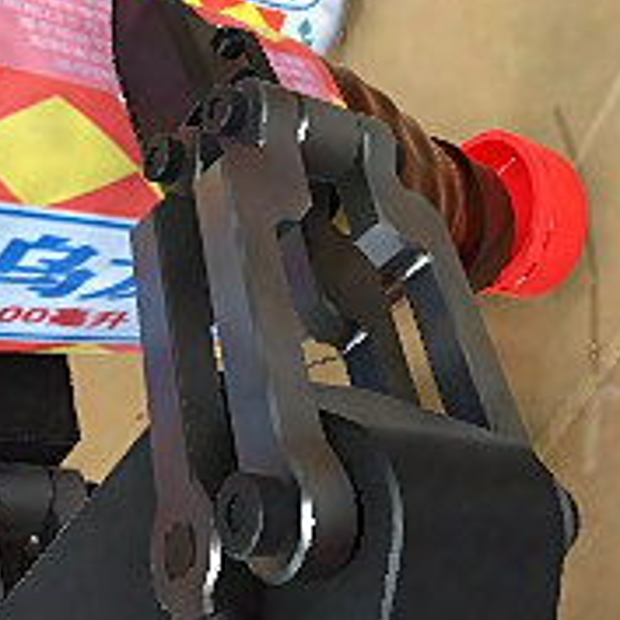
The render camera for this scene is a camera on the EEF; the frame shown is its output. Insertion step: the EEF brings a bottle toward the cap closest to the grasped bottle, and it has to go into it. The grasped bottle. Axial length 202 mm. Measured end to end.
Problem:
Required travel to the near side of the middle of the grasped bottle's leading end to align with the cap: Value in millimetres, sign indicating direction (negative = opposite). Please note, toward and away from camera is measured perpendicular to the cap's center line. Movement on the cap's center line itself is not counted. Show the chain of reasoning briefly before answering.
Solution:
Leading end at (459, 225), cap at (483, 207)
Gap along the axis ≈ 5.4 mm
Pushed straight in, it lands at (475, 229)
Its miss has a component of 3.7 px to the far side
Scale that way ≈ 2.73 px/mm
Offset = 3.7 / 2.73 = 1.4 mm
=> 1.4
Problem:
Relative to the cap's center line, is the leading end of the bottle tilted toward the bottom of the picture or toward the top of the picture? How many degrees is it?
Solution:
3 degrees up
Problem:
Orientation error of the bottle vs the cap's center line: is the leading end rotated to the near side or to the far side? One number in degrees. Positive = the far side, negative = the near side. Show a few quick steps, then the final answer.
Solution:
Leading end at (459, 225)
50 mm back along its center line: (313, 199)
If it were straight, that would be at (294, 180)
The difference has a component of 20.0 px to the near side
At about 2.37 px/mm, that's 20.0 / 2.37 = 8.4 mm
Its rear end leans asin(8.4 / 50) = 10° that way, so its leading end points to the far side
=> 10
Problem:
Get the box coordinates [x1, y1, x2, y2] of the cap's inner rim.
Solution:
[439, 140, 534, 278]
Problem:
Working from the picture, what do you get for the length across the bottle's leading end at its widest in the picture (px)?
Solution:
139
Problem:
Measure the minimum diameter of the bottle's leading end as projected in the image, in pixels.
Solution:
106
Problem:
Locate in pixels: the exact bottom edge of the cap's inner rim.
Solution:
(468, 276)
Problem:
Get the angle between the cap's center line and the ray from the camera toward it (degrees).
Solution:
48
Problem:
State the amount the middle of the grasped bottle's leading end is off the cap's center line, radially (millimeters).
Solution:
6.0
